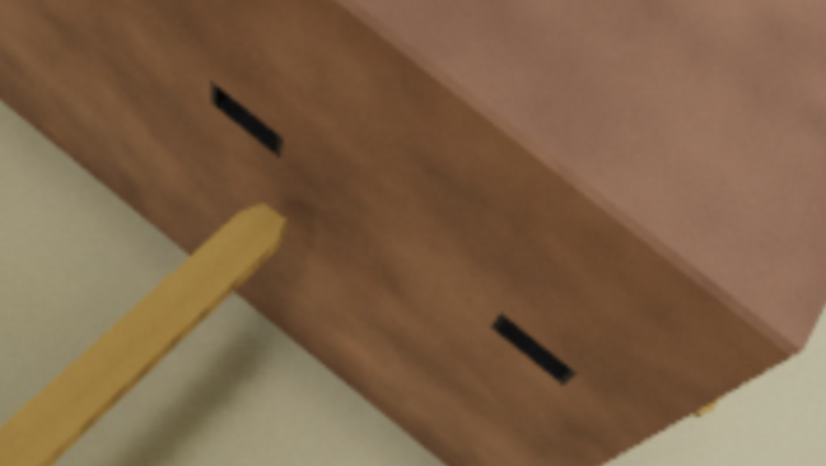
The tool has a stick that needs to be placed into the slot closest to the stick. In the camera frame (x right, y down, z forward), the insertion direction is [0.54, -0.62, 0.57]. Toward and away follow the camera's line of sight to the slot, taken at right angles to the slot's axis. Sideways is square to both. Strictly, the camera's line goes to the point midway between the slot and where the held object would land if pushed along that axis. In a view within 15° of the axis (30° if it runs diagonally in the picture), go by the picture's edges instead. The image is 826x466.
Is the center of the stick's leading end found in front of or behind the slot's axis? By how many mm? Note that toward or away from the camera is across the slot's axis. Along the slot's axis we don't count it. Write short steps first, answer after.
Leading end at (275, 214), slot at (246, 120)
Gap along the axis ≈ 5.1 mm
Pushed straight in, it lands at (310, 181)
Its miss has a component of 2.3 px toward the viewer
Scale that way ≈ 3.48 px/mm
Offset = 2.3 / 3.48 = 0.7 mm
Answer: in front, 0.7 mm
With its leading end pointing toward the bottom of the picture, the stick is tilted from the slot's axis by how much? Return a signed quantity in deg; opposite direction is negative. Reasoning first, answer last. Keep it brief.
Leading end at (275, 214)
20 mm back along its center line: (114, 364)
If it were straight, that would be at (117, 366)
The difference has a component of 3.9 px toward the top of the picture
At about 11.11 px/mm, that's 3.9 / 11.11 = 0.4 mm
Its rear end leans asin(0.4 / 20) = 1° that way, so its leading end points toward the bottom of the picture
Answer: 1
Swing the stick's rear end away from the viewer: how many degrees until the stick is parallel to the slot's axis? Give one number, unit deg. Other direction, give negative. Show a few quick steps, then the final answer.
Leading end at (275, 214)
20 mm back along its center line: (114, 364)
If it were straight, that would be at (117, 366)
The difference has a component of 1.0 px away from the viewer
At about 1.65 px/mm, that's 1.0 / 1.65 = 0.6 mm
Its rear end leans asin(0.6 / 20) = 2° that way, so its leading end points toward the viewer
Answer: -2
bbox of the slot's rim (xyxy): [216, 86, 277, 153]
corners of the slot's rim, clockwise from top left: (216, 86), (277, 135), (275, 153), (216, 105)
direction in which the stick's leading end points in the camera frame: [0.56, -0.62, 0.55]
